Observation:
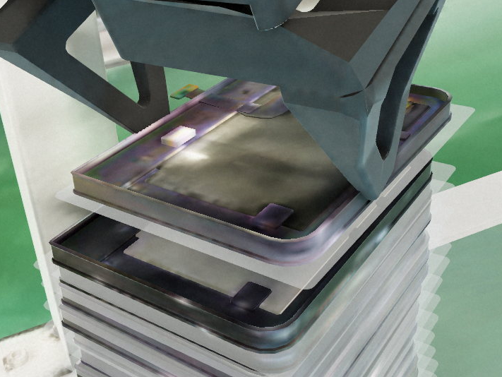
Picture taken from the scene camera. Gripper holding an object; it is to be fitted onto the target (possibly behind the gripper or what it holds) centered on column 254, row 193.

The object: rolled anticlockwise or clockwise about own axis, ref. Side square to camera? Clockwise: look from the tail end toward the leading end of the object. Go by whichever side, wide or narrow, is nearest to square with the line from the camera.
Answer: Clockwise
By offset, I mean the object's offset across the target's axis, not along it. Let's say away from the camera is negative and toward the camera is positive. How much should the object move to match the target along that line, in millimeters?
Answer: +12 mm
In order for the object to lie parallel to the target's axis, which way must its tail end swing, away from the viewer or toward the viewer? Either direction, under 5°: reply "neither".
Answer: neither
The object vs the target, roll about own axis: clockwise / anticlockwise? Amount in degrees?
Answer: 0.6° clockwise
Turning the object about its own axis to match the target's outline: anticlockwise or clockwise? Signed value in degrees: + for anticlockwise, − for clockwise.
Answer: +0.6
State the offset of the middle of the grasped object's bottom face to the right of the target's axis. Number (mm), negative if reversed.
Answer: +8
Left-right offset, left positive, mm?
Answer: -8 mm
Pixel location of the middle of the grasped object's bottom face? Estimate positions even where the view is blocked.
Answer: (275, 150)
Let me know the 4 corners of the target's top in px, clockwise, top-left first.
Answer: (45, 242), (240, 107), (442, 149), (277, 341)
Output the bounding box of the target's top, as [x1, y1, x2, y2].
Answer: [45, 107, 442, 341]
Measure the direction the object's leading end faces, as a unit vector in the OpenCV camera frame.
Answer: [0.11, 0.90, 0.43]
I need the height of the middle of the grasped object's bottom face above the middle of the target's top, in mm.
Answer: 11
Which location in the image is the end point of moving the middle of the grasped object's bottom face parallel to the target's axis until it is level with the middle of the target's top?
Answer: (276, 175)
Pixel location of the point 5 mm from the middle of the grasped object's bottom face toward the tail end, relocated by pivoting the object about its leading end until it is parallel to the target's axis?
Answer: (274, 138)
